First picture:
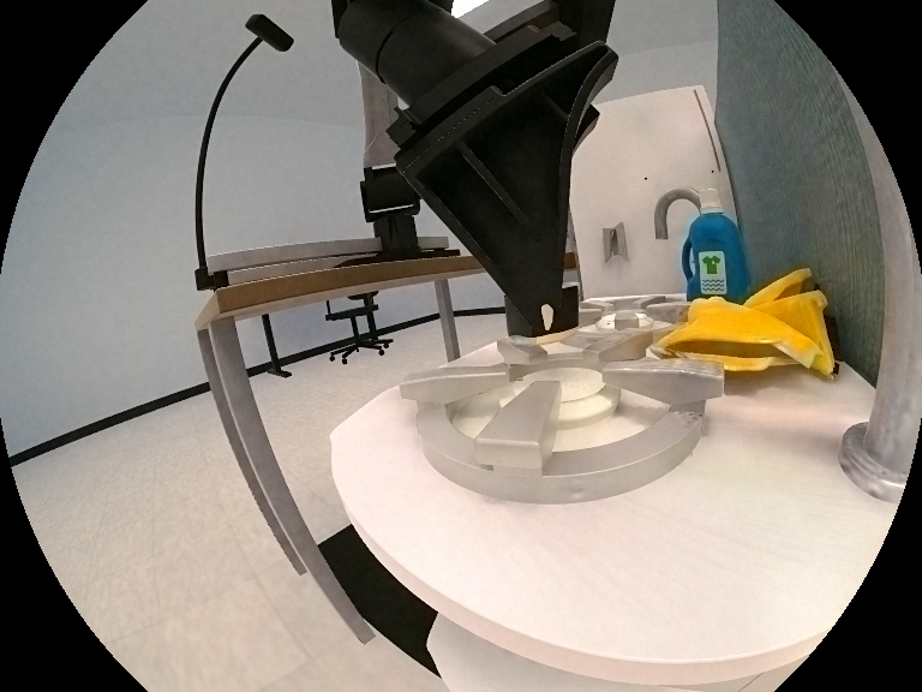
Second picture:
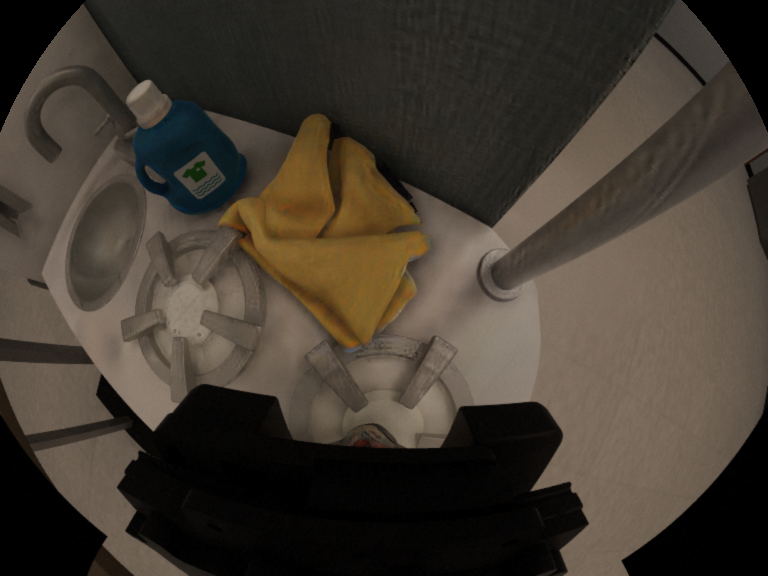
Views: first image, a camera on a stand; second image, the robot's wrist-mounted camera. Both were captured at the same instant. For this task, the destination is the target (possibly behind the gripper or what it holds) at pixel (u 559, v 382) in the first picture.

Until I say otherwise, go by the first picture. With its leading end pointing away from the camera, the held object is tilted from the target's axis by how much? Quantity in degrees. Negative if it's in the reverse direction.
-1

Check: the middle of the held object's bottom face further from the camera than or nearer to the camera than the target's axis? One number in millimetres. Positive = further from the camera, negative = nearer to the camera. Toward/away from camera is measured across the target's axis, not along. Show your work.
The first picture: leading end at [542, 338], target at [559, 382]
The second picture: leading end at [370, 447], target at [383, 430]
Let g be the gap along the axis, d the offset away from the first picture's camera, and s the offset to the right in the first picture
s ≈ -5.7 mm
In the first picture it looks 20.6 mm out along the axis: 0.94 g + 0.34 d + 0.01 s = 20.6
In the second picture it looks -9.3 mm across the axis (right is positive): -0.98 d + 0.2 s = -9.3
Solving: g = 19.0 mm, d = 8.3 mm
Answer: 8.3

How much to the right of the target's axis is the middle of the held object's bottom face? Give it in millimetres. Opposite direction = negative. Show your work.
Leading end at [542, 338], target at [559, 382]
Gap along the axis ≈ 19.0 mm
Pushed straight on, it lands at [546, 377]
Its miss has a component of 12.2 px to the left
Scale that way ≈ 2.16 px/mm
Offset = 12.2 / 2.16 = 5.6 mm
Answer: -5.6
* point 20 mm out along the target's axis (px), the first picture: [555, 338]
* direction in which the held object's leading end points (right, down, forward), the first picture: [0.18, 0.97, 0.17]
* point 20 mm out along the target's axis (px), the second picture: [385, 440]
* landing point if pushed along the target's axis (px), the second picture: [370, 437]

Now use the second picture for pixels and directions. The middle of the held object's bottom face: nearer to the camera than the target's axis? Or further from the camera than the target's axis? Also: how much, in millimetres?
further, 4.6 mm

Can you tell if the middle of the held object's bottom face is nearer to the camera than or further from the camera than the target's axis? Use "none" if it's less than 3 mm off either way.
further
